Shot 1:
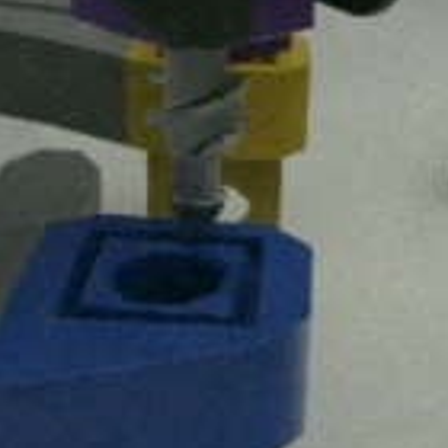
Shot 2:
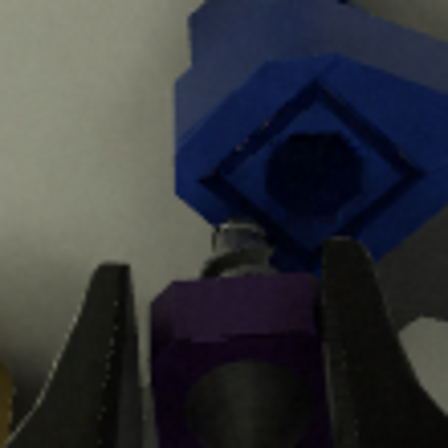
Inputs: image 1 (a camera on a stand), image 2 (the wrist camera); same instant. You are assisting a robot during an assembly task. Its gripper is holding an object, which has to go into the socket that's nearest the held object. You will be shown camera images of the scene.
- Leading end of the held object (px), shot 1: (197, 215)
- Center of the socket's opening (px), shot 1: (166, 272)
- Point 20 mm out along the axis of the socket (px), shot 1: (164, 99)
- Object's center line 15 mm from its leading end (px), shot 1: (196, 92)
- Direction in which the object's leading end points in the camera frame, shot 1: [-0.07, 0.90, 0.43]
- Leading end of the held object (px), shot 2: (238, 230)
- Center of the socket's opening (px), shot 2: (314, 178)
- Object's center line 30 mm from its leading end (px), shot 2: (248, 385)
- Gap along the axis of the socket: 1.7 mm
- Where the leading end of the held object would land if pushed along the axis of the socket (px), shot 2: (238, 223)
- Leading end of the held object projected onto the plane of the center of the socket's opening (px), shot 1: (197, 228)
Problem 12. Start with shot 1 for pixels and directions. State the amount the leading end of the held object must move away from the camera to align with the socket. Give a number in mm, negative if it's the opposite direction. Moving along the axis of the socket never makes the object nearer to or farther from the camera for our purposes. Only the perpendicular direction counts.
-10.8
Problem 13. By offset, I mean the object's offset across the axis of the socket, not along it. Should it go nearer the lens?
Yes
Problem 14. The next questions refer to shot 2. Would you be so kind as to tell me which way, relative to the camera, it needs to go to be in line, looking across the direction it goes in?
Toward the camera
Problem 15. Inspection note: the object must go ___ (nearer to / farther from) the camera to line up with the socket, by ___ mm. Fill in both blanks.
Nearer to, 5.0 mm
